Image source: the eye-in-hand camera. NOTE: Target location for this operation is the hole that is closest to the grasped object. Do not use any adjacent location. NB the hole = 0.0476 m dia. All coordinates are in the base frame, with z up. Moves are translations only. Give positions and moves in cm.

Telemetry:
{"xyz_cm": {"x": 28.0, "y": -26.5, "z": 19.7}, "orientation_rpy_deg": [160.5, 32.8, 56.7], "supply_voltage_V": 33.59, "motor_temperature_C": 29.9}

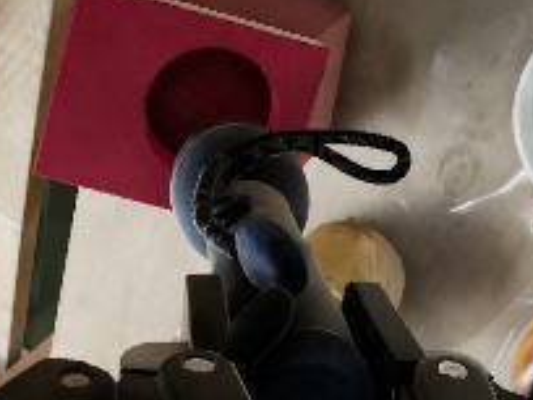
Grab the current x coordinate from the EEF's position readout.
28.0 cm
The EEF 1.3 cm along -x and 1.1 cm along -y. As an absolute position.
{"x": 26.7, "y": -27.6, "z": 19.7}
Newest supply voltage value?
33.59 V
